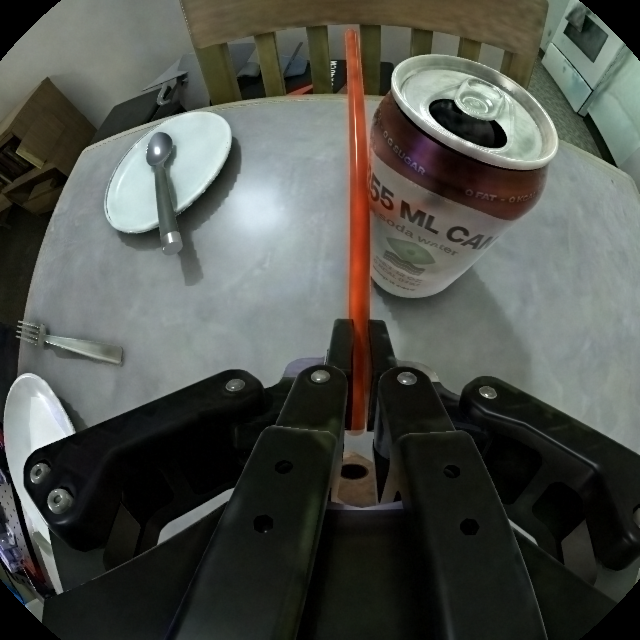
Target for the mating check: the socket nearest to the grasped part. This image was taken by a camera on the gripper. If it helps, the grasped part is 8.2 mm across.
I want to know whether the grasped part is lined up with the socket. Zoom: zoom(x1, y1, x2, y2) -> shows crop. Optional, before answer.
zoom(270, 360, 430, 520)
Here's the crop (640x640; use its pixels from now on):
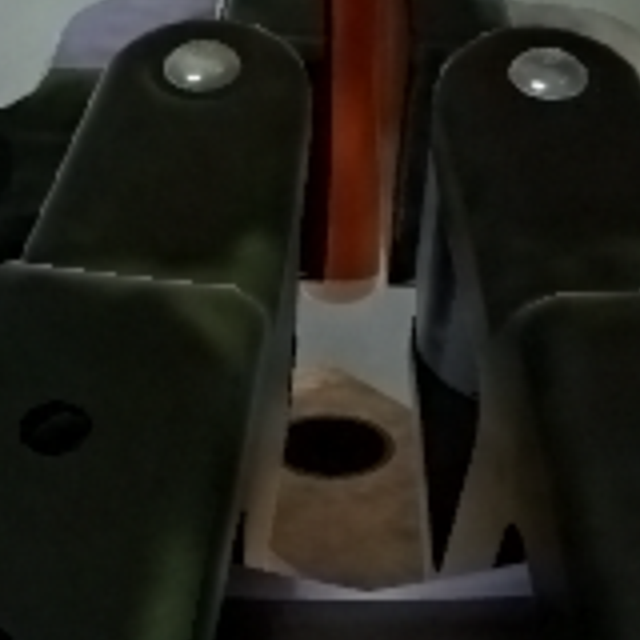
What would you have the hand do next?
Tilt the grasped part's rear end 4 degrees closer to the camera, pivoting on its leading end. Move the grasped part 2.3 mm closer to the camera. Then push it straight in.
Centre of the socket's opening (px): (330, 445)
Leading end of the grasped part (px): (337, 292)
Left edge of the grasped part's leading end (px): (296, 290)
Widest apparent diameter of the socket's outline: 112 px
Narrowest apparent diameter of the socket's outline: 56 px
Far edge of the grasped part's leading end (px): (338, 278)
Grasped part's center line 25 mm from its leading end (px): (349, 45)
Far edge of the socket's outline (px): (332, 418)
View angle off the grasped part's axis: 70 degrees
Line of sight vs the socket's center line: 58 degrees
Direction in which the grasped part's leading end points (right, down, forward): [-0.03, 1.00, -0.04]
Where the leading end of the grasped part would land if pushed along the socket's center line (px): (329, 434)
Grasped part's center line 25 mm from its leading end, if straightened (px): (347, 48)
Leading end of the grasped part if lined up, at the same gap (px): (338, 301)
